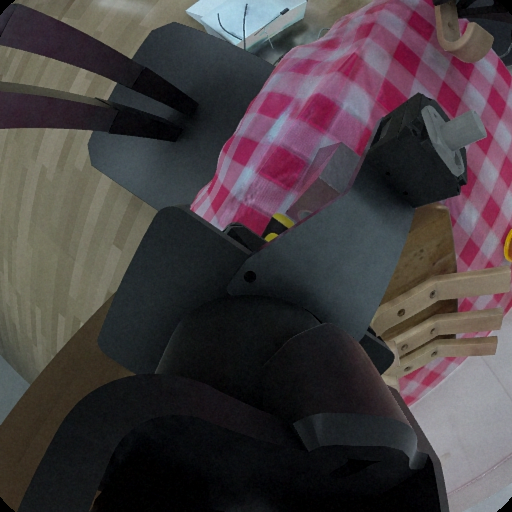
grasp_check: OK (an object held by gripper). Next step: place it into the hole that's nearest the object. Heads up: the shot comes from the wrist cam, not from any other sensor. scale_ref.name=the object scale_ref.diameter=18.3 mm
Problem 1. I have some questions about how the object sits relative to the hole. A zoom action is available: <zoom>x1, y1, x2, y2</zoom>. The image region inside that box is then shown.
<zoom>230, 160, 340, 270</zoom>
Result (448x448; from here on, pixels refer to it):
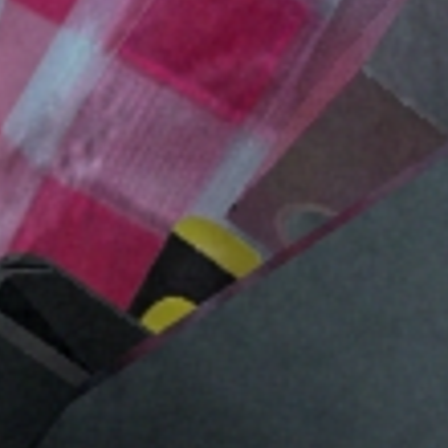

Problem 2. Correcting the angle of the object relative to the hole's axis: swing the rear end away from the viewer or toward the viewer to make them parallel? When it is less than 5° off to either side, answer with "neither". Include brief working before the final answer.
If it were straight, the object would be seen about 65° from end-on
It's seen about 88° from end-on
Its rear end leans 88 - 65 = 23° away from the viewer, so its leading end points toward the viewer
So: toward

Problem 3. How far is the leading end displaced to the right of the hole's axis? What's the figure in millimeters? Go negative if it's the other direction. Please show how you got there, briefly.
Leading end at (234, 235), hole at (336, 250)
Gap along the axis ≈ 8.0 mm
Pushed straight in, it lands at (257, 201)
Its miss has a component of 93.1 px to the left
Scale that way ≈ 5.88 px/mm
Offset = 93.1 / 5.88 = 15.8 mm
So: -15.8
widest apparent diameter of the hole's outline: 116 px
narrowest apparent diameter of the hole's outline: 54 px
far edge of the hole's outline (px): (320, 271)
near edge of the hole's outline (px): (353, 228)
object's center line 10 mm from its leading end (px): (199, 283)
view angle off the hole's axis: 62°
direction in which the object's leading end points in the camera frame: [0.58, -0.80, -0.16]
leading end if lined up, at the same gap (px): (313, 286)
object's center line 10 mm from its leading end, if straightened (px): (203, 281)
